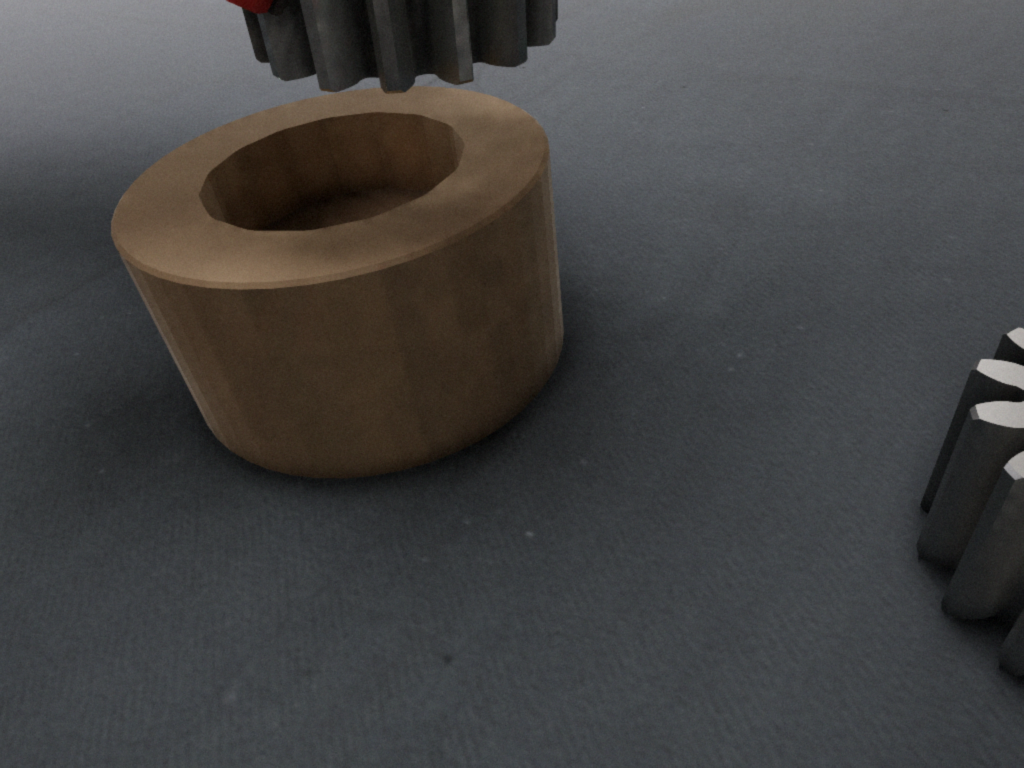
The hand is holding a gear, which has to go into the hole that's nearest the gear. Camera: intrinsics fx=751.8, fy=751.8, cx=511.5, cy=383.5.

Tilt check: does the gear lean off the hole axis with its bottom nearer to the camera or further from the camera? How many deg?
2.8° further

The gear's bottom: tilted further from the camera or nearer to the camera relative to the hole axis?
further

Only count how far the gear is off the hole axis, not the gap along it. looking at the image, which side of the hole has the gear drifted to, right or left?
right
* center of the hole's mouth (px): [333, 164]
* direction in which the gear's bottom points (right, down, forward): [0.05, 0.73, 0.68]

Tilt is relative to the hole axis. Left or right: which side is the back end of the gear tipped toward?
Right

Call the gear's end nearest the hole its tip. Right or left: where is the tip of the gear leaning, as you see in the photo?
left

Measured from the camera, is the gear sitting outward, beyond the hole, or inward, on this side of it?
Inward
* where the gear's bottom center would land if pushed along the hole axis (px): [433, 166]
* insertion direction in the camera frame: [0.11, 0.75, 0.65]
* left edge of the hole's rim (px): [199, 190]
